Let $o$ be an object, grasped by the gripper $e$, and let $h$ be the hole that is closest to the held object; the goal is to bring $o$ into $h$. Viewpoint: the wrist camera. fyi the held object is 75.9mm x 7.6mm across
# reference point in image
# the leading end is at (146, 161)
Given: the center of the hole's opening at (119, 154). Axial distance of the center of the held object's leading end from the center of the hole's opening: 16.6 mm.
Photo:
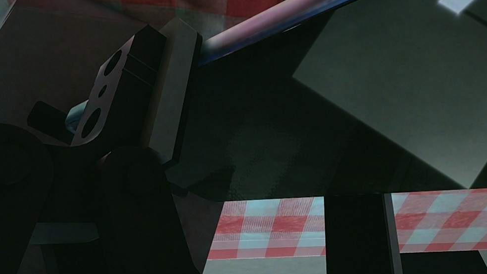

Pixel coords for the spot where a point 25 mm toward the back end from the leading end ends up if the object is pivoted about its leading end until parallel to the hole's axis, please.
(178, 156)
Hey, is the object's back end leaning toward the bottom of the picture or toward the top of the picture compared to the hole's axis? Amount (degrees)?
1° up
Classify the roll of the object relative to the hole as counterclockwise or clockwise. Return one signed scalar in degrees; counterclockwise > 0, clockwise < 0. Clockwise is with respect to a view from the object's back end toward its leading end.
0
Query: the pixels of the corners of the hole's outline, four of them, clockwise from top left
(37, 99), (192, 178), (185, 199), (24, 123)
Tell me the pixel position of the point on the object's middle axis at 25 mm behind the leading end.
(178, 155)
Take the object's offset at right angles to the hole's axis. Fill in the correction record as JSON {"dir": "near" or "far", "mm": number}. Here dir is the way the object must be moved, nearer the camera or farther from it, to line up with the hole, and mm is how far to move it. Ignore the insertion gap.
{"dir": "near", "mm": 3.7}
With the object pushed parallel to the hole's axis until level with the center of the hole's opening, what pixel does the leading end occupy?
(129, 165)
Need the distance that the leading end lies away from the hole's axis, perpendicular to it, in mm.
6.6
